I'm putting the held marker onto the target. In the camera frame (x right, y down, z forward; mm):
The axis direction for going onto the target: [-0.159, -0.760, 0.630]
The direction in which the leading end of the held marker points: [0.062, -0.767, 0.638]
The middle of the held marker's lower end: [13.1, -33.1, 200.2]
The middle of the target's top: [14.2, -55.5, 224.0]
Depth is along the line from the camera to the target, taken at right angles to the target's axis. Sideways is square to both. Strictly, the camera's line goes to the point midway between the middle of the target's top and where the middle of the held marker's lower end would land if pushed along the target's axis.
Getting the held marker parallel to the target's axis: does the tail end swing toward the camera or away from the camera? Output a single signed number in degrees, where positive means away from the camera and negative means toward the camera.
4
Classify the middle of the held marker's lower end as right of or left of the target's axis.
left
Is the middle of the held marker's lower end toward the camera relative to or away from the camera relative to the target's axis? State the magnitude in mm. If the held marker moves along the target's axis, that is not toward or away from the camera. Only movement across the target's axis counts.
5.6 mm toward
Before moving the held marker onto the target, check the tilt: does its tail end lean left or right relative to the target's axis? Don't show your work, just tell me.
left
